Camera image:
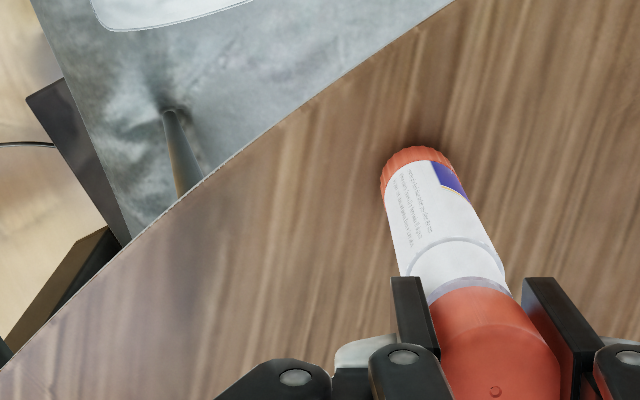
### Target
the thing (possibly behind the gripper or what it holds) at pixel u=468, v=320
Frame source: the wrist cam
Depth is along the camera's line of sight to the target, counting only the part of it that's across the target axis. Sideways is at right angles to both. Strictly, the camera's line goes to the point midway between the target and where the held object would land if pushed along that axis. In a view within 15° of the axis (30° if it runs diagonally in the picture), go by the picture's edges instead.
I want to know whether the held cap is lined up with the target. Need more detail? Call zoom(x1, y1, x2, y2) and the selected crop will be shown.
zoom(390, 220, 570, 400)
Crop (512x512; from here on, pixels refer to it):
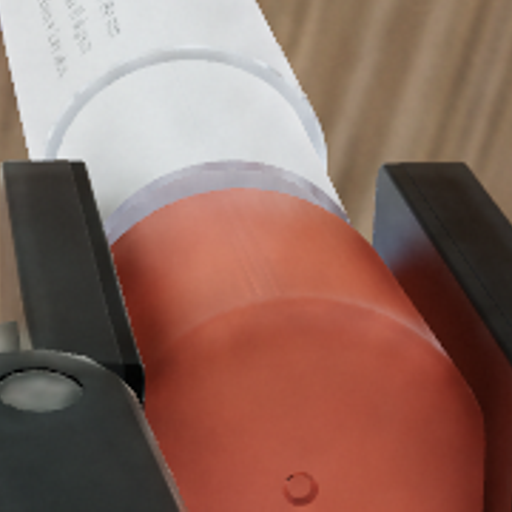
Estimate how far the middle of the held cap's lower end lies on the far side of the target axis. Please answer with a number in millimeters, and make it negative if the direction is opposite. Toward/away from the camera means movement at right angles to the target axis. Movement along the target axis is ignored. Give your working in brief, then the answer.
Leading end at (237, 348), target at (222, 287)
Gap along the axis ≈ 4.7 mm
Pushed straight on, it lands at (226, 317)
Its miss has a component of 30.3 px away from the camera
Scale that way ≈ 10.6 px/mm
Offset = 30.3 / 10.6 = 2.9 mm
So: 2.9
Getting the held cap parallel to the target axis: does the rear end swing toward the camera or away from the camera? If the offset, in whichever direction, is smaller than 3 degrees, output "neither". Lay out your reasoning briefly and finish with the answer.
Leading end at (237, 348)
20 mm back along its center line: (284, 453)
If it were straight, that would be at (294, 502)
The difference has a component of 45.8 px toward the camera
At about 11.87 px/mm, that's 45.8 / 11.87 = 3.9 mm
Its rear end leans asin(3.9 / 20) = 11° that way, so its leading end points away from the camera
So: away
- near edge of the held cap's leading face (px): (181, 197)
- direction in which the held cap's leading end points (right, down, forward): [0.05, -0.17, 0.98]
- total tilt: 11 degrees
